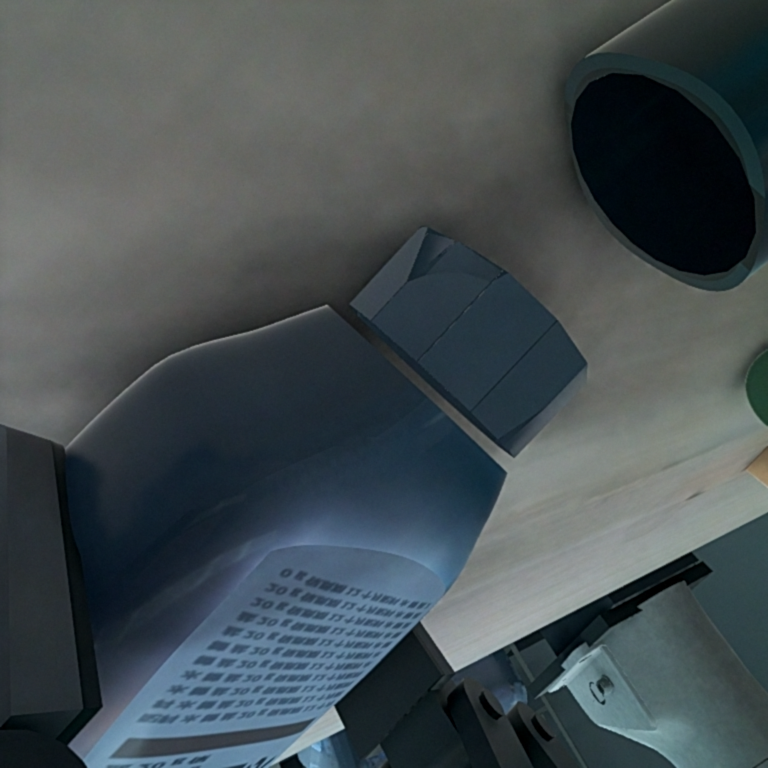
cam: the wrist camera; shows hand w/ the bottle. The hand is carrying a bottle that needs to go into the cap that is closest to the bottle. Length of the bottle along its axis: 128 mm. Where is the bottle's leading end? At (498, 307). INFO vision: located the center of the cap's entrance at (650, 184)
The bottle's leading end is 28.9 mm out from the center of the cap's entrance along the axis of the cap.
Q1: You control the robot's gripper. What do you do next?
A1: Tilt the bottle's back end 9° toward the top of the picture and 4° to the far side, pivoting on its leading end. Then guide it straight in.
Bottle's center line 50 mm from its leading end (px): (286, 533)
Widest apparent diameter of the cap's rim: 235 px
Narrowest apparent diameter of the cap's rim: 141 px
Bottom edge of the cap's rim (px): (722, 273)
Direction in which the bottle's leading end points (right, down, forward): [0.68, -0.73, -0.03]
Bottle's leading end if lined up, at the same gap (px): (496, 305)
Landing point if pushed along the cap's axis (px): (651, 186)
